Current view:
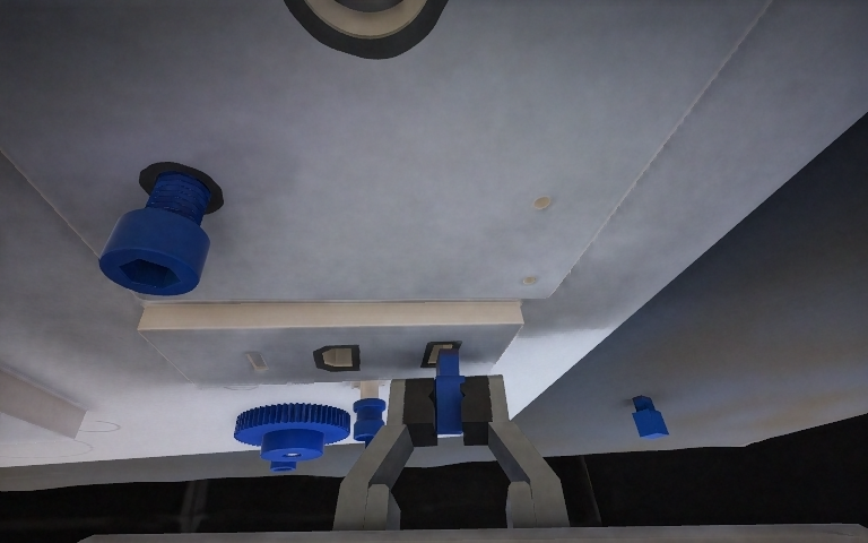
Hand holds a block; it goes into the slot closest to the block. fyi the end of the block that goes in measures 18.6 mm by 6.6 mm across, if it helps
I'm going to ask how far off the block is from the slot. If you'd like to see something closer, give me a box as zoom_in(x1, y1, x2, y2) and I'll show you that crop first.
zoom_in(340, 300, 510, 470)
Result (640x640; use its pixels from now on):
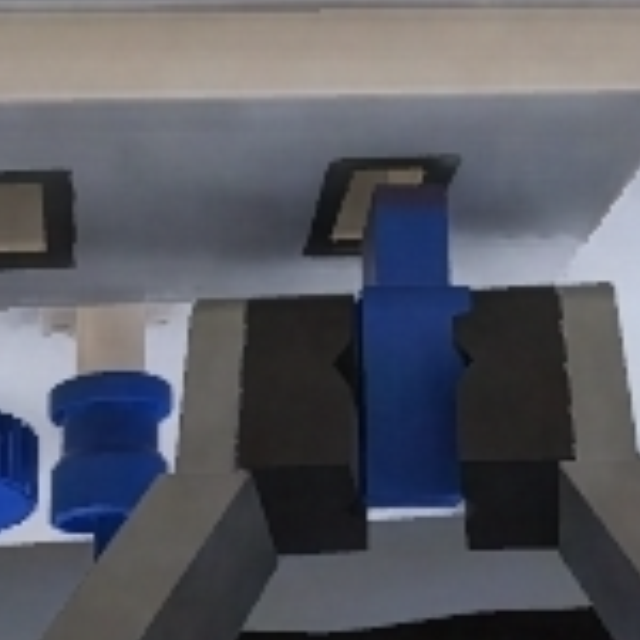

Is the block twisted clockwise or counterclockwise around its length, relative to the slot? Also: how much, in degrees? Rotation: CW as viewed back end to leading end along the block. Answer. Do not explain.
counterclockwise, 5 deg

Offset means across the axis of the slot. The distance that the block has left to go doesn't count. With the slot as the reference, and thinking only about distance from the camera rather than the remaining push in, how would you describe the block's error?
Closer to the camera than the target

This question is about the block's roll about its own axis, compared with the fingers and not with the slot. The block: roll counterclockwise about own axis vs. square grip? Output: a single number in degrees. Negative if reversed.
-9

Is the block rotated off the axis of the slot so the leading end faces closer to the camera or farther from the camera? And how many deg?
closer, 5 deg

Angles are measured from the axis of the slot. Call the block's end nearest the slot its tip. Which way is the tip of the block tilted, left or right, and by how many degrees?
Right, 4 degrees

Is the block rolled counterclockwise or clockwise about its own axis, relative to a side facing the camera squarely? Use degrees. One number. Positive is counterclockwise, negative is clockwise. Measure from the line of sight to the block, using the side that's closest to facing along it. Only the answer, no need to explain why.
-6
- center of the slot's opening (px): [376, 210]
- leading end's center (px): [400, 214]
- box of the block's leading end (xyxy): [360, 184, 445, 241]
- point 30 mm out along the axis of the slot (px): [411, 534]
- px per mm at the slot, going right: 10.1
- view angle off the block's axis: 73 deg
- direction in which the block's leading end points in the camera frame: [-0.02, -0.87, 0.49]
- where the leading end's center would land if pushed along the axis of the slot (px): [399, 199]
